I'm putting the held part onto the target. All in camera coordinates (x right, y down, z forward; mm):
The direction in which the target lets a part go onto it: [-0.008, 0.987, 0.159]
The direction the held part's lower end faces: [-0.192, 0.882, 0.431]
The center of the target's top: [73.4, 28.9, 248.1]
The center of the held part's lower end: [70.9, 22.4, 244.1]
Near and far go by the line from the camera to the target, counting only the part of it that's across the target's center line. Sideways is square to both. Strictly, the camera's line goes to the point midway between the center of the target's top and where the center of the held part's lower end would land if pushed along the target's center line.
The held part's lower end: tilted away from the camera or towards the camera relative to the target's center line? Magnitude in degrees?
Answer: 13.1° away

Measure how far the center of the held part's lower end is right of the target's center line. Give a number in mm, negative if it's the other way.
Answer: -2

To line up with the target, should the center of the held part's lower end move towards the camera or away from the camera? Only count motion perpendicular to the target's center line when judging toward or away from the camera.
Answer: Away

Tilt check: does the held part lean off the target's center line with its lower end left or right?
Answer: Left
